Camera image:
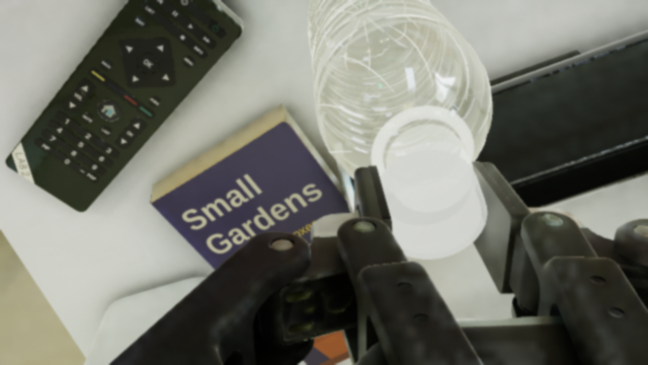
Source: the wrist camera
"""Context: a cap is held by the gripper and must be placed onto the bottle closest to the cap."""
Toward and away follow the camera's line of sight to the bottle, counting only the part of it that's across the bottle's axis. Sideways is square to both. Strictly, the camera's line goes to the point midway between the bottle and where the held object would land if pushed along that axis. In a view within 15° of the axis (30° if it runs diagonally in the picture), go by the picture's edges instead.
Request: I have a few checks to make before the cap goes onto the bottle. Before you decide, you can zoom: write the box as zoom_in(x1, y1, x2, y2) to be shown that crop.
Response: zoom_in(370, 110, 530, 270)
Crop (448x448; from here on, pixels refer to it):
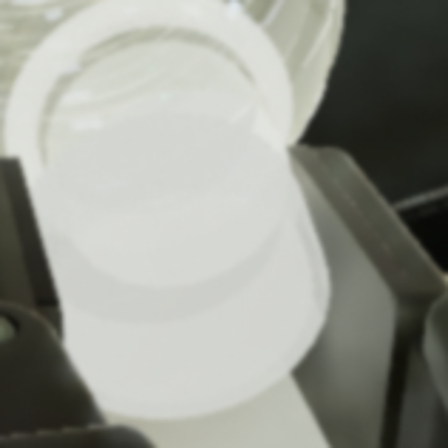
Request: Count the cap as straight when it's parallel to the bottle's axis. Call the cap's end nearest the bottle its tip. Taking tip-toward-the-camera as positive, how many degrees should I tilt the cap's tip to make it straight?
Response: -5 degrees
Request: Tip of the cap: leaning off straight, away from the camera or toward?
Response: Toward
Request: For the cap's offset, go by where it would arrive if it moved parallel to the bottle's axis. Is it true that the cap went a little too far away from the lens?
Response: Yes
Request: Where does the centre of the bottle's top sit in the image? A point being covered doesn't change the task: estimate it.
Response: [176, 191]
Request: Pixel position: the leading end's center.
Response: [157, 229]
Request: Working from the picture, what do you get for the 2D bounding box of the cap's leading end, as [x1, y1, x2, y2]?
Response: [15, 110, 302, 336]
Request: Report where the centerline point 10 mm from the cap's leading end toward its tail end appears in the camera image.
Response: [174, 293]
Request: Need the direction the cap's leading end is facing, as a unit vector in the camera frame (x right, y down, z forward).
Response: [-0.02, -0.60, 0.80]
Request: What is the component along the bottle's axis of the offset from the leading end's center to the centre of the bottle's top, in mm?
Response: 4
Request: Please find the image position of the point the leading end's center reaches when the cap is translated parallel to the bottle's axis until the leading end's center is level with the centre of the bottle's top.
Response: [150, 210]
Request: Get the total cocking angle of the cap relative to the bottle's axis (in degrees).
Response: 7
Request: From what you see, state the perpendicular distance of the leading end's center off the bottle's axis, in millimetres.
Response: 3
